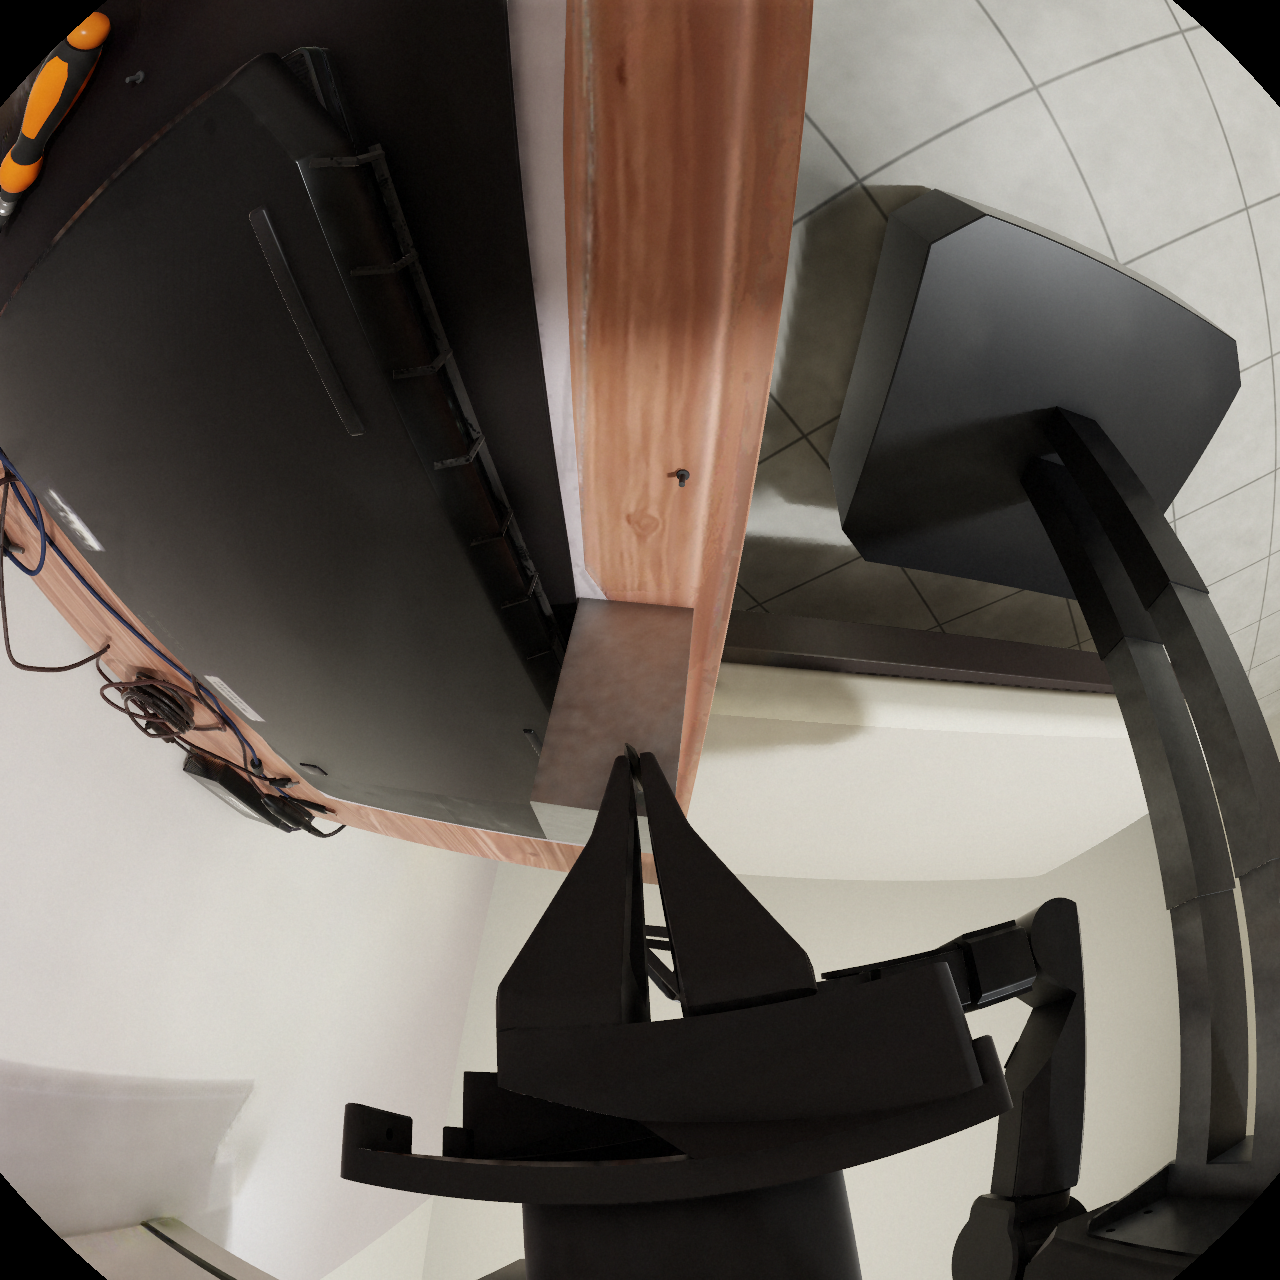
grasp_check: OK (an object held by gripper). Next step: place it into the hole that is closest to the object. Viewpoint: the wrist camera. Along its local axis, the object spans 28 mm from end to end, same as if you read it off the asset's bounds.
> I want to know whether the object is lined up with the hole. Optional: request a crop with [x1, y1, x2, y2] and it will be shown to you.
[580, 700, 710, 830]
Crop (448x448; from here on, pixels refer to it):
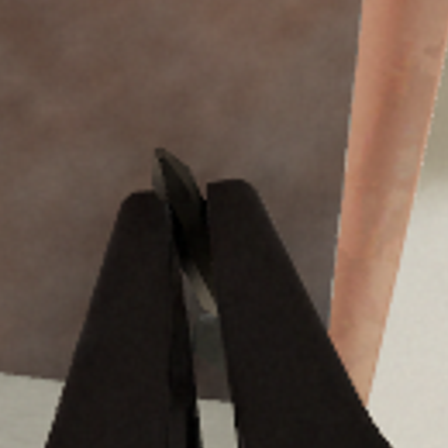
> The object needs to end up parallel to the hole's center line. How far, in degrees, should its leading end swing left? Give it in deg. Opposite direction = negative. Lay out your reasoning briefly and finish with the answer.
Leading end at [228, 297]
20 mm back along its center line: [181, 198]
If it were straight, that would be at [230, 191]
The difference has a component of 49.2 px left
At about 13.67 px/mm, that's 49.2 / 13.67 = 3.6 mm
Its tail end leans asin(3.6 / 20) = 10° that way, so its leading end points right
=> 10
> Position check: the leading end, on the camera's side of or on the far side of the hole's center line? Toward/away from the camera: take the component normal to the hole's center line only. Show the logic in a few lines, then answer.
Leading end at [228, 297], hole at [225, 337]
Gap along the axis ≈ 17.9 mm
Pushed straight in, it lands at [226, 373]
Its miss has a component of 35.7 px towards the camera
Scale that way ≈ 10.18 px/mm
Offset = 35.7 / 10.18 = 3.5 mm
=> Camera's side
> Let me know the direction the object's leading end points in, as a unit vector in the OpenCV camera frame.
[0.18, 0.58, 0.79]
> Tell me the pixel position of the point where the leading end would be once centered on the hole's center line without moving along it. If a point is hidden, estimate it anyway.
[227, 258]
